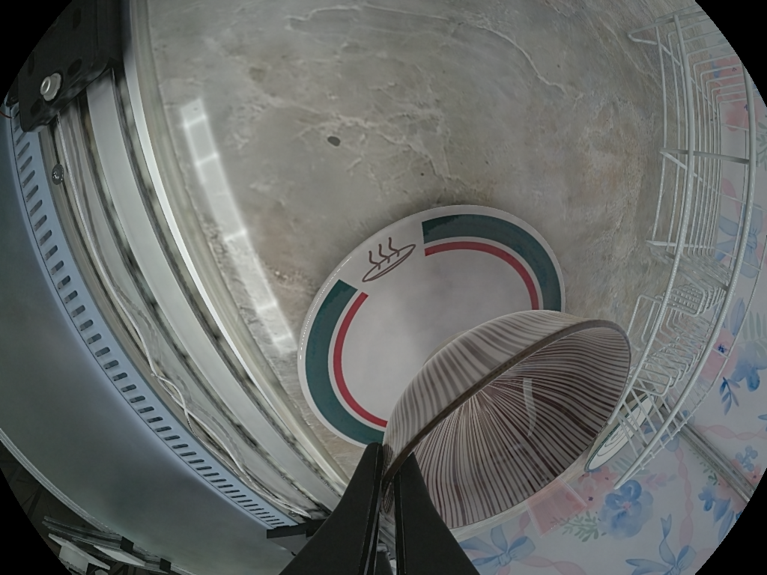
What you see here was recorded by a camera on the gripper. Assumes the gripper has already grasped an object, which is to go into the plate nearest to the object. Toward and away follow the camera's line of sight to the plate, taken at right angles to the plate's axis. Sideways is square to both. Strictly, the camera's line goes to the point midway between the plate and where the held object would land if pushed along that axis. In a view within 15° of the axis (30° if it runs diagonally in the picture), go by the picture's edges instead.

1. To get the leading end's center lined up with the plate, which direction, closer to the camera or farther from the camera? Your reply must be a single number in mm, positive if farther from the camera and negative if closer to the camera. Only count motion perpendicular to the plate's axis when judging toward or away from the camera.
14.1
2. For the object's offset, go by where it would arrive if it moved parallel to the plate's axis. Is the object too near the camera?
Yes
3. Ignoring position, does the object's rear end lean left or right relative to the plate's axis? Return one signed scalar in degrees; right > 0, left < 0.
1
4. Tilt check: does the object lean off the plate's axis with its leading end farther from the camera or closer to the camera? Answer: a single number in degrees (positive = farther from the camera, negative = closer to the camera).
0
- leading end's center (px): (462, 369)
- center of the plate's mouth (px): (453, 360)
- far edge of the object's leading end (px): (479, 392)
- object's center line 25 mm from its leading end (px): (487, 401)
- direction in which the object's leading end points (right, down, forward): [-0.23, -0.36, 0.90]
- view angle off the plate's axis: 46 degrees
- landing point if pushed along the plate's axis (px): (445, 345)
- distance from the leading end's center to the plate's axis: 14.2 mm
